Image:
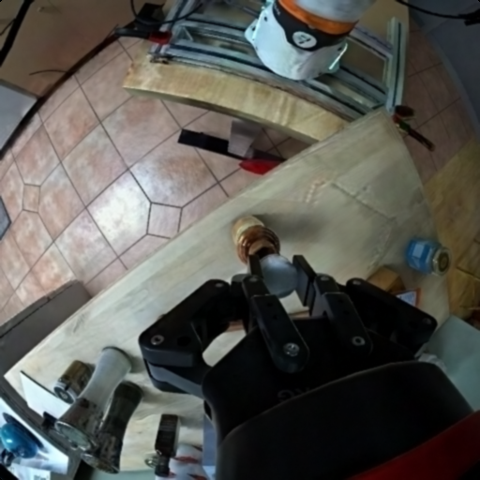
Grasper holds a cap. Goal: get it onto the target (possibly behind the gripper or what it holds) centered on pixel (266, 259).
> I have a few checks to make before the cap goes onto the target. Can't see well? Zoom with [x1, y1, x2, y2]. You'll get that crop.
[220, 220, 320, 320]
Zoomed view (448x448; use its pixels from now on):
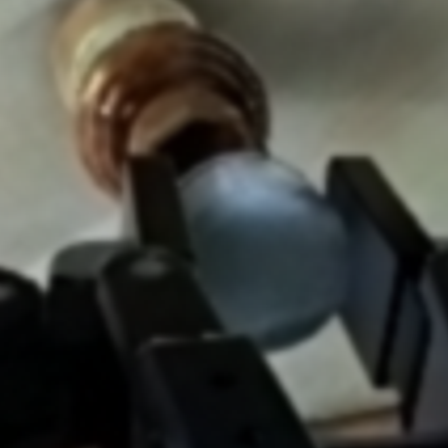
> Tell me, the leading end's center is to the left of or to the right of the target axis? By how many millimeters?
3 mm right
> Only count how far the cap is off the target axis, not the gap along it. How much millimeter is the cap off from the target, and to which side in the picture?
3 mm to the right
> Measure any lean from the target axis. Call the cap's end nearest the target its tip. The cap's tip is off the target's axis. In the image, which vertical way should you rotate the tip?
Up
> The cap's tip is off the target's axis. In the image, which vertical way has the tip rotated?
Down
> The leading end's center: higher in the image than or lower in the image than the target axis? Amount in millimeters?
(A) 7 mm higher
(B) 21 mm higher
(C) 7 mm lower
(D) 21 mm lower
C
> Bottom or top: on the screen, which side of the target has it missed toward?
bottom
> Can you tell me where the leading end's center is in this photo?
[241, 239]
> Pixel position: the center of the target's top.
[207, 175]
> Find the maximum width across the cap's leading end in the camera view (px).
176
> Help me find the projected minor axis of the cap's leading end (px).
166
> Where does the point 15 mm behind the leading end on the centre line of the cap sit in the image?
[259, 261]
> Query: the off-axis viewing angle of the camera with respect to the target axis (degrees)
19
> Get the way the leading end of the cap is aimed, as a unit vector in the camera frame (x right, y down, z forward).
[-0.04, -0.09, 1.00]
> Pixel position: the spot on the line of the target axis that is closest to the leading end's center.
[224, 200]
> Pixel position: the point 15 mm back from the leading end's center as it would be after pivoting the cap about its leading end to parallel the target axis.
[261, 270]
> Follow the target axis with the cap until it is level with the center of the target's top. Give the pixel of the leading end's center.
[223, 211]
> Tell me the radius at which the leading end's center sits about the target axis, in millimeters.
8
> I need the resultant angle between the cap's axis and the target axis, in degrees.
6
